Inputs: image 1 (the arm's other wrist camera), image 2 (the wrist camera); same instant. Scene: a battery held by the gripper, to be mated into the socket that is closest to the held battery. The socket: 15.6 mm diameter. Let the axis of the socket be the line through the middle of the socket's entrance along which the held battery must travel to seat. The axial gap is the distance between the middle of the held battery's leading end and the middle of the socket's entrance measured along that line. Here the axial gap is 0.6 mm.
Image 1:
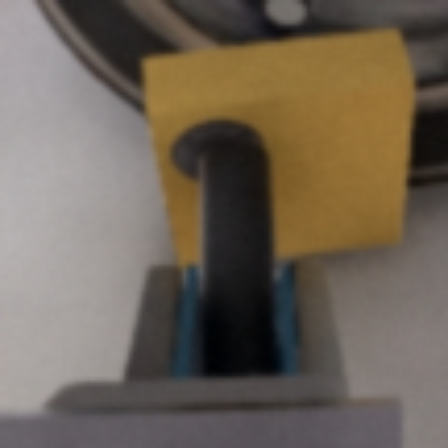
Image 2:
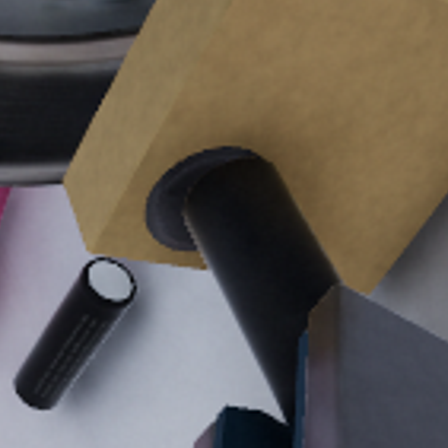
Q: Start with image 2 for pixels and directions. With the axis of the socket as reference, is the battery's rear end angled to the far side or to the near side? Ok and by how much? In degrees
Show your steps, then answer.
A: Leading end at (226, 185)
20 mm back along its center line: (289, 301)
If it were straight, that would be at (281, 290)
The difference has a component of 14.6 px to the far side
At about 4.91 px/mm, that's 14.6 / 4.91 = 3.0 mm
Its rear end leans asin(3.0 / 20) = 9° that way, so its leading end points to the near side
Answer: far side, 9°

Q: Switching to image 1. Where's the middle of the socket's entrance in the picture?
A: (217, 152)

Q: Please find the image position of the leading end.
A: (235, 153)

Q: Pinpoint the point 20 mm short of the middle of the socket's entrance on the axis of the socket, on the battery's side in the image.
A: (227, 231)

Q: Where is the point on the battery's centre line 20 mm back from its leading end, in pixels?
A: (237, 241)

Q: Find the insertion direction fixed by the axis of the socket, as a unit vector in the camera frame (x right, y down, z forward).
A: [-0.08, -0.84, 0.53]

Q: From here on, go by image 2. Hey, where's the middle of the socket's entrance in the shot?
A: (210, 201)

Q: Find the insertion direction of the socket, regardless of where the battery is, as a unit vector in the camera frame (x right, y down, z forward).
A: [-0.38, -0.71, 0.59]

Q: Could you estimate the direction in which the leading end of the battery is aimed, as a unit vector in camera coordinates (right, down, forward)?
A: [-0.42, -0.78, 0.46]

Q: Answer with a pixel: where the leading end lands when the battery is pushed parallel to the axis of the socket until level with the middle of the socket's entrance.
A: (225, 182)

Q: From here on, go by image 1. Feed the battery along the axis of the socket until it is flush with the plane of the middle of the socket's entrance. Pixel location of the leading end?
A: (235, 151)
